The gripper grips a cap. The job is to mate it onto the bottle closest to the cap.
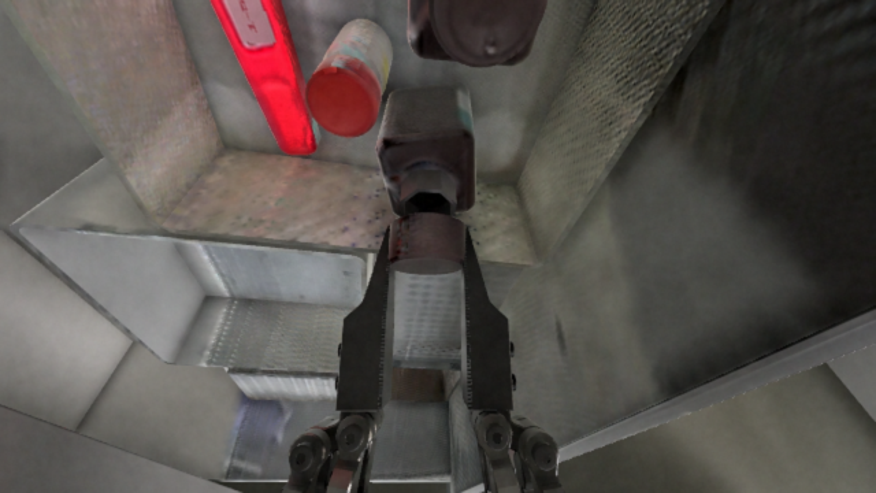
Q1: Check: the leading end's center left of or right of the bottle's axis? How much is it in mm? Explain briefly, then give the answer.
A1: Leading end at (428, 226), bottle at (428, 211)
Gap along the axis ≈ 8.2 mm
Pushed straight on, it lands at (428, 211)
Its miss has a component of 0.4 px right
Scale that way ≈ 2.64 px/mm
Offset = 0.4 / 2.64 = 0.2 mm
Answer: right, 0.2 mm
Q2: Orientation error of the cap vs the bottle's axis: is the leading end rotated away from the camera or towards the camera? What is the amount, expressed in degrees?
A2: towards, 25 deg
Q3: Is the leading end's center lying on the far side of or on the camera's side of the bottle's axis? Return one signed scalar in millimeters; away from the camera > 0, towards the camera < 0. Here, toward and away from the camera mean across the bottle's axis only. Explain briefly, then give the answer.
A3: Leading end at (428, 226), bottle at (428, 211)
Gap along the axis ≈ 8.2 mm
Pushed straight on, it lands at (428, 211)
Its miss has a component of 0.1 px away from the camera
Scale that way ≈ 1.97 px/mm
Offset = 0.1 / 1.97 = 0.1 mm
Answer: 0.1
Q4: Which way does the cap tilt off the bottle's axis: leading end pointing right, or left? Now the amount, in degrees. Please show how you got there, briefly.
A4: Leading end at (428, 226)
10 mm back along its center line: (427, 253)
If it were straight, that would be at (428, 247)
The difference has a component of 0.3 px left
At about 2.88 px/mm, that's 0.3 / 2.88 = 0.1 mm
Its tail end leans asin(0.1 / 10) = 1° that way, so its leading end points right
Answer: right, 1 deg
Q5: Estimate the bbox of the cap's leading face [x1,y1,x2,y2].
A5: [390, 211, 465, 238]
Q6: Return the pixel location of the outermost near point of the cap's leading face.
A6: (428, 211)
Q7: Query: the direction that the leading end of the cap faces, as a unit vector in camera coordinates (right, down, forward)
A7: [0.01, -0.96, 0.29]
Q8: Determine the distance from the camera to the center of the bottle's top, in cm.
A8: 12.3 cm
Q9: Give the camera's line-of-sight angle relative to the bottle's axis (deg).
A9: 42 deg
